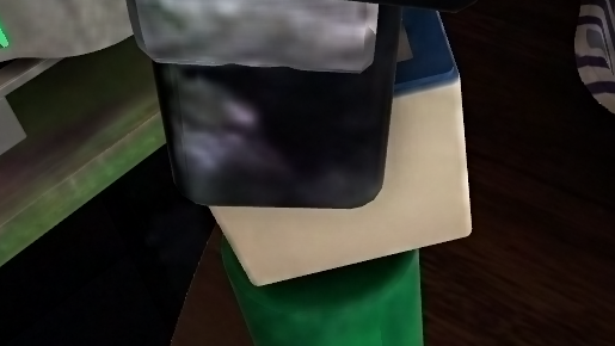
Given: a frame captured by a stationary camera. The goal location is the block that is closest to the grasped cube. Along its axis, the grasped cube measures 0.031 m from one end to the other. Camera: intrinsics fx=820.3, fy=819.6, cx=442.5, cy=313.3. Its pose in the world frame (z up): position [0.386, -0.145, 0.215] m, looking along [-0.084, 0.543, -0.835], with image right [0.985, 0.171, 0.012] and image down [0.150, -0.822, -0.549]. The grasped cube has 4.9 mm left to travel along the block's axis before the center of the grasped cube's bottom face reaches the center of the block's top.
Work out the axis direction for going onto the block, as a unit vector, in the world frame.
[0.00, 0.00, -1.00]

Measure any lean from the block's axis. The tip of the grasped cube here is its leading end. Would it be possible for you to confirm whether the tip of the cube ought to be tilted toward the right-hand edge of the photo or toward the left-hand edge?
It ought to be tilted toward the left-hand edge.

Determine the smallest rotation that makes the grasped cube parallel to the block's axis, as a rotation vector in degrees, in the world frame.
[-6, 4, 0]

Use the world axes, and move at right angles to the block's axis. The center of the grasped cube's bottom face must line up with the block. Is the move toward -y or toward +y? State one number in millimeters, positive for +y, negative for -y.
-7

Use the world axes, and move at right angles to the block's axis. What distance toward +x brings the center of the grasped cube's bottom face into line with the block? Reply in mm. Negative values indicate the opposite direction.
-3

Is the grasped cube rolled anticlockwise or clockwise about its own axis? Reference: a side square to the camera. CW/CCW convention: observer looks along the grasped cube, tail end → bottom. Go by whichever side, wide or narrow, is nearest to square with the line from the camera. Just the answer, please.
clockwise

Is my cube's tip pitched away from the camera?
Yes.

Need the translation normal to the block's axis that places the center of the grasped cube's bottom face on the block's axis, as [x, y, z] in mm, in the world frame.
[-2.6, -6.5, 0.0]

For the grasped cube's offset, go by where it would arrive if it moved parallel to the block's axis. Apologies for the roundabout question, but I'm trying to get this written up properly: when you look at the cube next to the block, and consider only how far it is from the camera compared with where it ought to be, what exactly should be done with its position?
Move it closer to the camera

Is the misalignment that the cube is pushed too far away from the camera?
Yes

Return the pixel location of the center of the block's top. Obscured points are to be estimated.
[319, 230]

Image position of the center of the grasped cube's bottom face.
[345, 176]

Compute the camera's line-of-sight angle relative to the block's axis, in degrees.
40

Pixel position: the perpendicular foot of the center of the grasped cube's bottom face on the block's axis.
[315, 208]

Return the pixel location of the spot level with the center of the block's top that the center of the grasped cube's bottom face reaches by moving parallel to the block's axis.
[347, 199]
